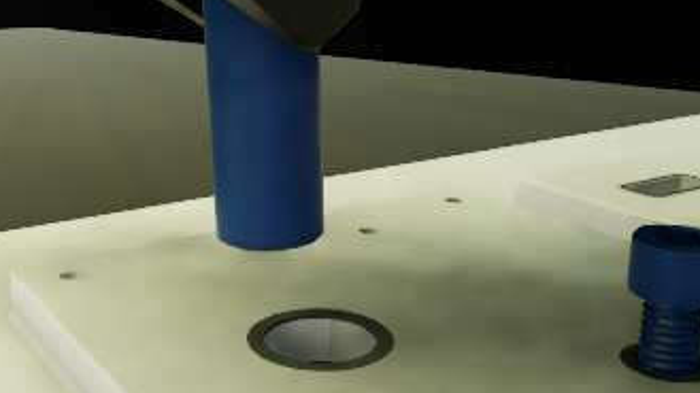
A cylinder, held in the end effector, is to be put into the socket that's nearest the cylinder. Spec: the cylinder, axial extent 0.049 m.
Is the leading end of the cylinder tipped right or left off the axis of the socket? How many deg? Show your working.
Leading end at (270, 233)
30 mm back along its center line: (261, 33)
If it were straight, that would be at (269, 32)
The difference has a component of 7.5 px left
At about 7.09 px/mm, that's 7.5 / 7.09 = 1.1 mm
Its rear end leans asin(1.1 / 30) = 2° that way, so its leading end points right
=> 2° right
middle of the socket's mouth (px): (319, 337)
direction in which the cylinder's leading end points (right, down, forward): [0.05, 0.96, 0.27]
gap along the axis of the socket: 16.2 mm
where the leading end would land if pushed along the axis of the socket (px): (270, 333)
